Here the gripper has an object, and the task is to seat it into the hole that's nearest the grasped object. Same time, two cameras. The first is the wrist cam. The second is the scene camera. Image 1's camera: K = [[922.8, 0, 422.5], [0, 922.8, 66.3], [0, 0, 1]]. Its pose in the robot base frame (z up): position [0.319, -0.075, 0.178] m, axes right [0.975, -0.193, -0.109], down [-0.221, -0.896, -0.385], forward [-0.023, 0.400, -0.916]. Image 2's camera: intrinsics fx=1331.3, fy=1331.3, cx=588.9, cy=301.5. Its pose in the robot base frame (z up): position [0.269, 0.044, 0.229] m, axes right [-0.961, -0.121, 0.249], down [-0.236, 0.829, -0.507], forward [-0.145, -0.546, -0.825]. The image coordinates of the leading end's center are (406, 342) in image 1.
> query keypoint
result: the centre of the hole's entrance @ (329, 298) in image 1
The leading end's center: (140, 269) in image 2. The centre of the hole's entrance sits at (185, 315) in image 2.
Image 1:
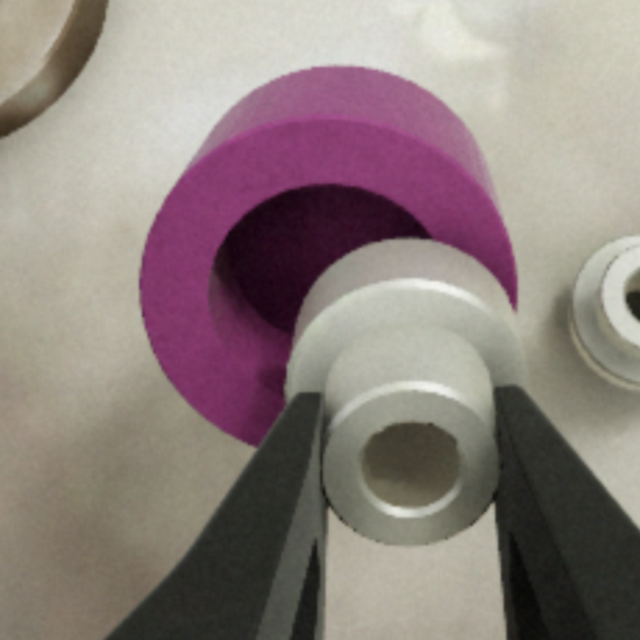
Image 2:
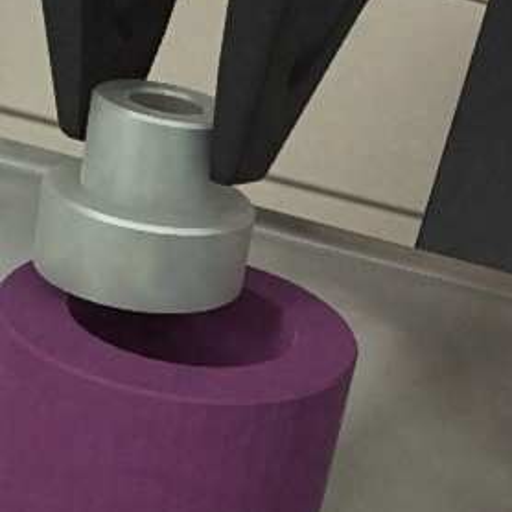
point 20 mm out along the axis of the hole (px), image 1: (316, 382)
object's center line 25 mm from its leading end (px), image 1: (411, 463)
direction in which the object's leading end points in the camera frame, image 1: [-0.04, -0.22, 0.97]
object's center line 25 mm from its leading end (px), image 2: (166, 107)
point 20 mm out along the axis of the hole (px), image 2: (209, 185)
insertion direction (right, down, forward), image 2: [-0.27, 0.90, 0.34]
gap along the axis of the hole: 2 mm
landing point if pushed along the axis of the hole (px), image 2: (137, 282)
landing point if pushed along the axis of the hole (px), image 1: (406, 334)

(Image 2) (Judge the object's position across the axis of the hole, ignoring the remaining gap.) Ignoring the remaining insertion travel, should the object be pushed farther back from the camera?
No.

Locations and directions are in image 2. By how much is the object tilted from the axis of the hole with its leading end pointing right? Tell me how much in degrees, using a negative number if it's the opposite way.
0.6

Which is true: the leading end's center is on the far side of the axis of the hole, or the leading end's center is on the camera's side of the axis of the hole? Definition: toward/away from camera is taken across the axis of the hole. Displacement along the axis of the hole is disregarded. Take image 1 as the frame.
far side

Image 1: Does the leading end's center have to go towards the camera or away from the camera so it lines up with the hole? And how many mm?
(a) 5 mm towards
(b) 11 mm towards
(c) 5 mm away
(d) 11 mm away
a
